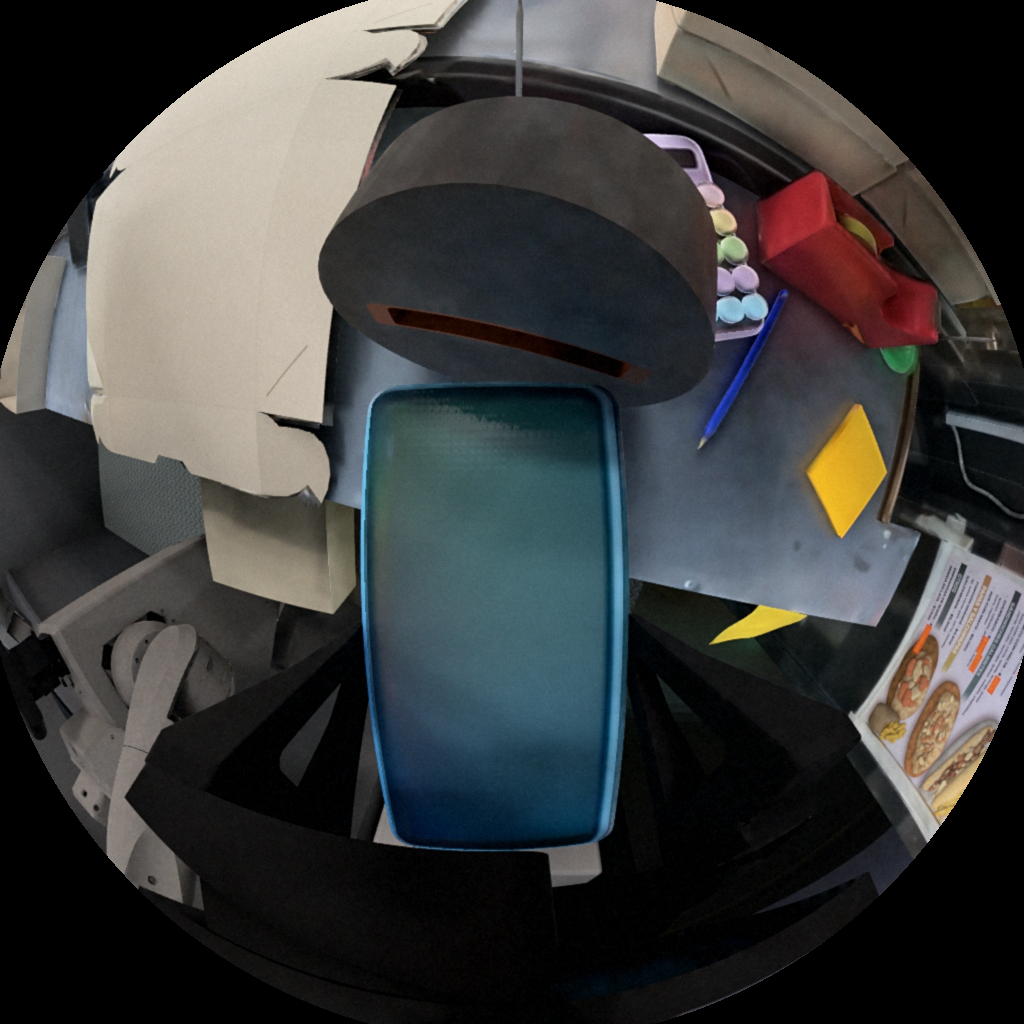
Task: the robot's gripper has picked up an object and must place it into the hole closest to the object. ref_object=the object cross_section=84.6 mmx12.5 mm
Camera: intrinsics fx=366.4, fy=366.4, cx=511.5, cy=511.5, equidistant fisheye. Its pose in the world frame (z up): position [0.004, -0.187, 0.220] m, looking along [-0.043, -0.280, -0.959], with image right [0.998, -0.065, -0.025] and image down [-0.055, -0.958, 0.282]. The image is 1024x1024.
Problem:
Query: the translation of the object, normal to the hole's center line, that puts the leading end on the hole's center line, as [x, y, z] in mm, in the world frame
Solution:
[0.4, 1.2, 4.7]
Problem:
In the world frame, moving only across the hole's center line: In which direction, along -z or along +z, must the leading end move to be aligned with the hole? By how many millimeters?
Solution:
+z, 5 mm
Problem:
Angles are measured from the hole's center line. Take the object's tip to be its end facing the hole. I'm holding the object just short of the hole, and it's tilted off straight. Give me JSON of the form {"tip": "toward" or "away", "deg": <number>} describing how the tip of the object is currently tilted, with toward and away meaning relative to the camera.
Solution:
{"tip": "away", "deg": 9.2}
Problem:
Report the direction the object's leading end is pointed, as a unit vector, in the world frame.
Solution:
[0.03, 0.92, -0.38]
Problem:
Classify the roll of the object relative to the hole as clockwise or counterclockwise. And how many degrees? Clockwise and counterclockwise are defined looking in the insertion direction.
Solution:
Counterclockwise, 1.2 degrees
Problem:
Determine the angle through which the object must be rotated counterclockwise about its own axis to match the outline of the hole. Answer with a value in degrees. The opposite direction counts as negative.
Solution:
-1.2
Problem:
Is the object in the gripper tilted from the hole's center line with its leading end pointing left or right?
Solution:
Left
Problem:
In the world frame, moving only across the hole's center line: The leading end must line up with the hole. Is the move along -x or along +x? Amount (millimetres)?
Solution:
0 mm
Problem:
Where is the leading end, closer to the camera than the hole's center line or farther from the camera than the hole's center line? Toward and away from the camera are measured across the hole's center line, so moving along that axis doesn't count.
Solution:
Farther
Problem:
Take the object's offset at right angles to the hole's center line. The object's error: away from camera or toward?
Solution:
Away from the camera.
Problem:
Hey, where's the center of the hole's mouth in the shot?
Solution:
[506, 337]
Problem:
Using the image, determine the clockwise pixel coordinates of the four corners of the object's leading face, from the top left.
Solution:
[381, 384], [606, 382], [597, 396], [390, 398]
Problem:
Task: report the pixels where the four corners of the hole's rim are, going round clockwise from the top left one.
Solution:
[385, 306], [632, 365], [619, 378], [395, 324]
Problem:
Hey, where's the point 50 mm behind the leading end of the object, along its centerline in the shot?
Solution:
[494, 534]
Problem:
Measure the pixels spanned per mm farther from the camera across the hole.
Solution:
1.2
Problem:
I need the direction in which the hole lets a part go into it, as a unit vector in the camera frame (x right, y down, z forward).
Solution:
[0.25, -0.97, -0.01]
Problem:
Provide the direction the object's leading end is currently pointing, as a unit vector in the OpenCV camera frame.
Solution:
[-0.02, -0.99, 0.11]
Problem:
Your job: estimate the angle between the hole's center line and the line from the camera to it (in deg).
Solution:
64.5 degrees
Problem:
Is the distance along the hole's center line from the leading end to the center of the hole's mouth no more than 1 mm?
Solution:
No
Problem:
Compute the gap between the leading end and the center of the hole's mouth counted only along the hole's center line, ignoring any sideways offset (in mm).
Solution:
17 mm
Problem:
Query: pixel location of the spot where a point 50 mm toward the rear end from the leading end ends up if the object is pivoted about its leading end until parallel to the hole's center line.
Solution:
[455, 529]
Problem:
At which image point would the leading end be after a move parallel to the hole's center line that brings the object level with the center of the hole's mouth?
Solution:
[506, 343]
